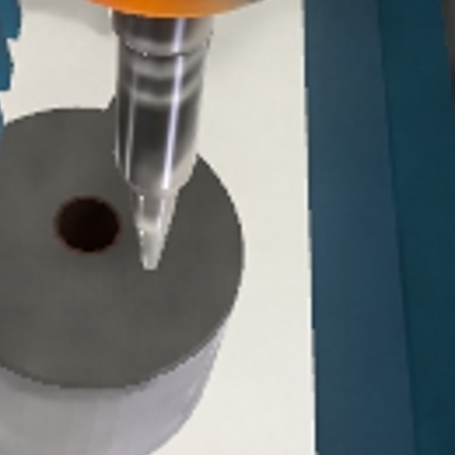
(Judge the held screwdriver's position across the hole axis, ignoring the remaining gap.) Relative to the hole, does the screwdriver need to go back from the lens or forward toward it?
Back from the lens, 7.2 mm.
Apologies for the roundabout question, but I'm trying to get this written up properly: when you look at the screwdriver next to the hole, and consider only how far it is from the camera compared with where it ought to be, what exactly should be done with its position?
Move it farther from the camera
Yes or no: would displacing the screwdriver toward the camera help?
No
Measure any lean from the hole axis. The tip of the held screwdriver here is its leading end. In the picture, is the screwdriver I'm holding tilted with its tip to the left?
No
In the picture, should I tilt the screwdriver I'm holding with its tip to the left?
Yes
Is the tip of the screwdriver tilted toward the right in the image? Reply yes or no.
yes
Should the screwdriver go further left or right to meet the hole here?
left
